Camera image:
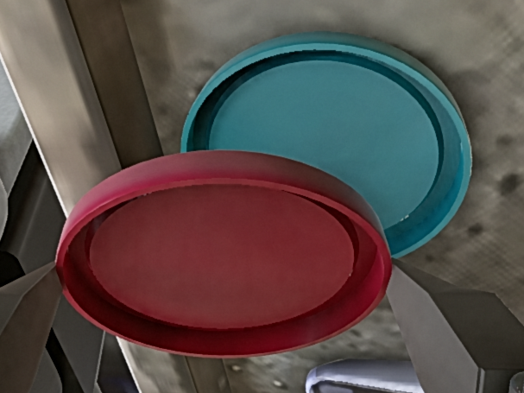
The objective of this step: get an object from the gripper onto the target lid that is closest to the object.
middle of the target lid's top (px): (315, 170)
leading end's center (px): (218, 255)
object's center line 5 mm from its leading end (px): (218, 271)
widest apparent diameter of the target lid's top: 292 px
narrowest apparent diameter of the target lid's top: 228 px
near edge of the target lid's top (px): (349, 43)
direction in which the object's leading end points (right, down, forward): [0.07, -0.76, 0.65]
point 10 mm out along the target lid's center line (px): (312, 192)

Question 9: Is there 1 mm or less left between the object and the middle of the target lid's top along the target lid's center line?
no
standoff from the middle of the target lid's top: 39 mm
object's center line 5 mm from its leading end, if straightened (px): (214, 269)
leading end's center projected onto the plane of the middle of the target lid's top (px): (244, 165)

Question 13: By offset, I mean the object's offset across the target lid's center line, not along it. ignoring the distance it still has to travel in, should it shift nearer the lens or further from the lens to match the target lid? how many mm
nearer the lens, 3 mm

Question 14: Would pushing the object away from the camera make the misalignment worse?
Yes

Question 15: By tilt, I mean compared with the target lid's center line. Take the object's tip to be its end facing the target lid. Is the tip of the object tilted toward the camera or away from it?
toward

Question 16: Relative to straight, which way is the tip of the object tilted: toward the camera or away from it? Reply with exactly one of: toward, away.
toward

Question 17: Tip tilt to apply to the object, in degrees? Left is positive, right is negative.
-13°

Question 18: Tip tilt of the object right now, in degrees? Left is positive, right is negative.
+13°

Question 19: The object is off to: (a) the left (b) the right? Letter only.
a

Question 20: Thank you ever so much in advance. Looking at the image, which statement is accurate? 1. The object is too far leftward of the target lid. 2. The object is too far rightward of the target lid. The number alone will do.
1
